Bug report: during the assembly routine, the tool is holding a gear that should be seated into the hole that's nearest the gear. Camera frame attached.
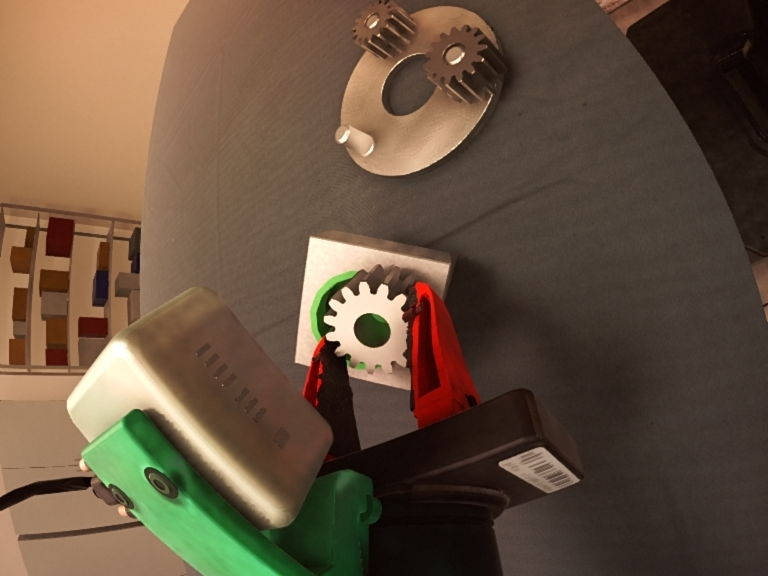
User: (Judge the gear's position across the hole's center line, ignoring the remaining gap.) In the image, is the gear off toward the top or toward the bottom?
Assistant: Top
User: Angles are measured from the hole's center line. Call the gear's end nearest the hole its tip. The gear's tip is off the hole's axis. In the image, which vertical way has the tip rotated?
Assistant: Up
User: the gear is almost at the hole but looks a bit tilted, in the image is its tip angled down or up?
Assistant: its tip is angled up.
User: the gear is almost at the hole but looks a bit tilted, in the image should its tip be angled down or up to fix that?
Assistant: its tip should be angled down.
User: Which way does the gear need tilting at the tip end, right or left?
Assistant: Left
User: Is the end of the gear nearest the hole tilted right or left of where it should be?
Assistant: right
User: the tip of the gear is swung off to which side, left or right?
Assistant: right
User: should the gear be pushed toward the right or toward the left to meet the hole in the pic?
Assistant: toward the left
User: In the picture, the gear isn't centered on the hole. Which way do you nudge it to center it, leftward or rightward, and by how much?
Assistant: Leftward, 13.3 mm
